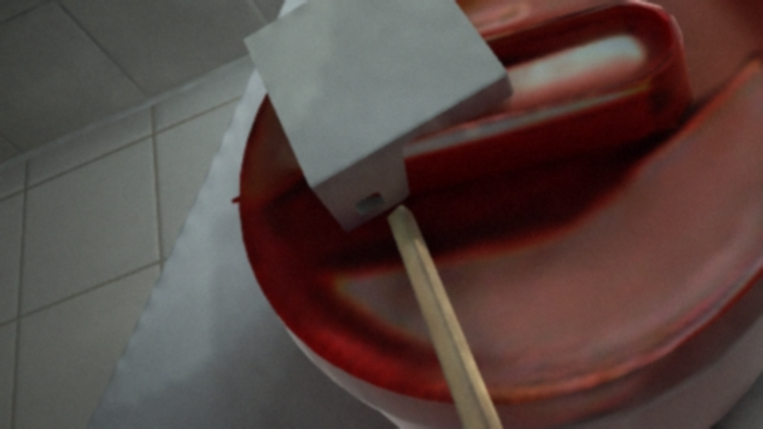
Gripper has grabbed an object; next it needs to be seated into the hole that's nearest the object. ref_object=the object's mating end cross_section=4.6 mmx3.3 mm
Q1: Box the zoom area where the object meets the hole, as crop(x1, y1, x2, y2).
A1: crop(330, 160, 530, 360)
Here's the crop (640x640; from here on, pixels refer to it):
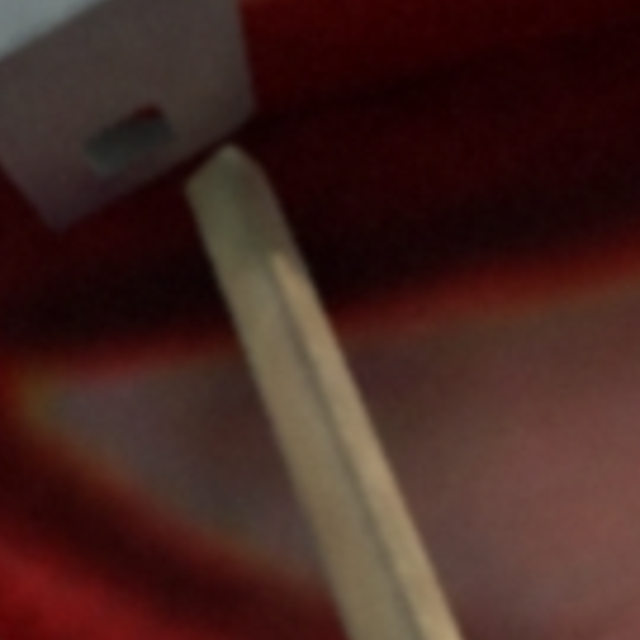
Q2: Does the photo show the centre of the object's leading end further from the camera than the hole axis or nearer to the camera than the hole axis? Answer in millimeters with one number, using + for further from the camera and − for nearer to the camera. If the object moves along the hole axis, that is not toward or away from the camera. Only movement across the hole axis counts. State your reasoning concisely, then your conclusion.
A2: Leading end at (222,178), hole at (127,141)
Gap along the axis ≈ 3.2 mm
Pushed straight in, it lands at (203,143)
Its miss has a component of 37.0 px further from the camera
Scale that way ≈ 9.14 px/mm
Offset = 37.0 / 9.14 = 4.0 mm
Answer: 4.0
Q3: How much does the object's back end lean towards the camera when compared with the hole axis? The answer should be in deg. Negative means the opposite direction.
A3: 23
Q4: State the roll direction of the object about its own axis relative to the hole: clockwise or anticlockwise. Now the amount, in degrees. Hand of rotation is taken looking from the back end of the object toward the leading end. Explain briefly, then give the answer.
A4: Across its leading end, its midline runs from (198,201) to (246,155)
Matched to the hole, that would run from (192,194) to (252,162)
So it's rolled about 18° anticlockwise
Answer: anticlockwise, 18 degrees
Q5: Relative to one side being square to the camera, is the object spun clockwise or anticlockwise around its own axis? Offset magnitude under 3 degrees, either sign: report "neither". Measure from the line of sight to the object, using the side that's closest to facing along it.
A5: anticlockwise
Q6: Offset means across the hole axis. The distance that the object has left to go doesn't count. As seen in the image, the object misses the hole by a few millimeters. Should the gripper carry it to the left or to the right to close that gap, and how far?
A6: To the left, 4.3 mm
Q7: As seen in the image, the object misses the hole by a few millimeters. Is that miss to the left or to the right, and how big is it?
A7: To the right, 4.3 mm
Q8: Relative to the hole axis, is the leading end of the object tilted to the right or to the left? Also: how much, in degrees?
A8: right, 4 degrees
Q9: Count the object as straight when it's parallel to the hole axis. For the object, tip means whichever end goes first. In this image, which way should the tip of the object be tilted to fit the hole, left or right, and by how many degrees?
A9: Left, 4 degrees
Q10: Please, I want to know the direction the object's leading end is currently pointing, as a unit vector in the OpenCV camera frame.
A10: [-0.18, -0.49, 0.85]
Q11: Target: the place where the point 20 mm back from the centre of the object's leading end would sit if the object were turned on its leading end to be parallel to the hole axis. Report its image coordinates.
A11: (348,418)
